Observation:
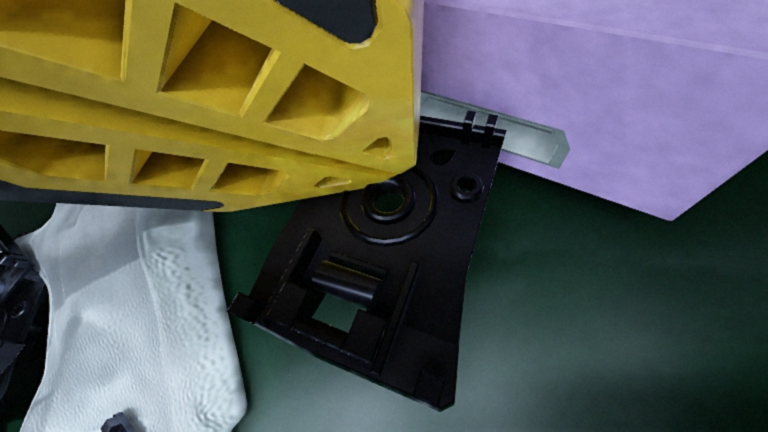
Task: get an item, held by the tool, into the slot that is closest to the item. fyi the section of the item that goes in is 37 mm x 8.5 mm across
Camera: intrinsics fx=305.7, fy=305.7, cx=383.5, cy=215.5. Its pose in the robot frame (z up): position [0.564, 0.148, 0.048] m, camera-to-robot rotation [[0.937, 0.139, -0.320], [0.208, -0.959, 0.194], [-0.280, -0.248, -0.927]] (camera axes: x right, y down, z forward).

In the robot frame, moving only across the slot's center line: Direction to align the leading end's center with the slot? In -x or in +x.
+x

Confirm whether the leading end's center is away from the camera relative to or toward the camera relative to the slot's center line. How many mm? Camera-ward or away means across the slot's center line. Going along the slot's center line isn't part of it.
toward, 3 mm

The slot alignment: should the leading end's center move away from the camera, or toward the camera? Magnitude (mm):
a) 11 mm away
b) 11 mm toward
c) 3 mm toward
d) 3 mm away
d

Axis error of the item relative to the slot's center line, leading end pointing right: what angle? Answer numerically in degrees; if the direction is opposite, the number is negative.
-10.1

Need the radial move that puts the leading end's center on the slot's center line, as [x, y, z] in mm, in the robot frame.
[8.5, -5.0, -7.2]

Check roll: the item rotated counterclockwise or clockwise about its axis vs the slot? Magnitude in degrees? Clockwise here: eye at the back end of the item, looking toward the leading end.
counterclockwise, 0.4°

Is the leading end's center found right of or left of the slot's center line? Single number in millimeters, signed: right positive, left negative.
-12

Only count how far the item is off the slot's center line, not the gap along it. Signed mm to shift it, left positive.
-12 mm

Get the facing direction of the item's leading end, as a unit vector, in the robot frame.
[0.09, 0.95, -0.29]

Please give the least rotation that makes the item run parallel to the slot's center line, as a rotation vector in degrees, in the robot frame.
[-3, -3, -10]

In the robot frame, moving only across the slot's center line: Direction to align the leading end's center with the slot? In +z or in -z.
-z

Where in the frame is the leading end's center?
[421, 117]

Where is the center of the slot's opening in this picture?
[476, 124]

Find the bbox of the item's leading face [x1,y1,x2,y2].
[350, 92, 505, 145]

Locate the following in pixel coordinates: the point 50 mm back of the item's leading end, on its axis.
[323, 335]

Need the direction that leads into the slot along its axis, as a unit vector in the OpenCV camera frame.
[0.53, -0.75, 0.39]

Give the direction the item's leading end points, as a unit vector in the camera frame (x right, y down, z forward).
[0.37, -0.83, 0.42]

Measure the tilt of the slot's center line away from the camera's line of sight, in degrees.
44.4°

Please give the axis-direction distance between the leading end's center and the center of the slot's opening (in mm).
11 mm

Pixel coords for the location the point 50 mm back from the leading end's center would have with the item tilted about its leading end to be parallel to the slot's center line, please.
[275, 309]

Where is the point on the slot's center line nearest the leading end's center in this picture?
[457, 154]

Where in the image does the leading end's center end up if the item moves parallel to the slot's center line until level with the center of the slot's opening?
[443, 89]

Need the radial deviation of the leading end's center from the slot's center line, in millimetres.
12 mm
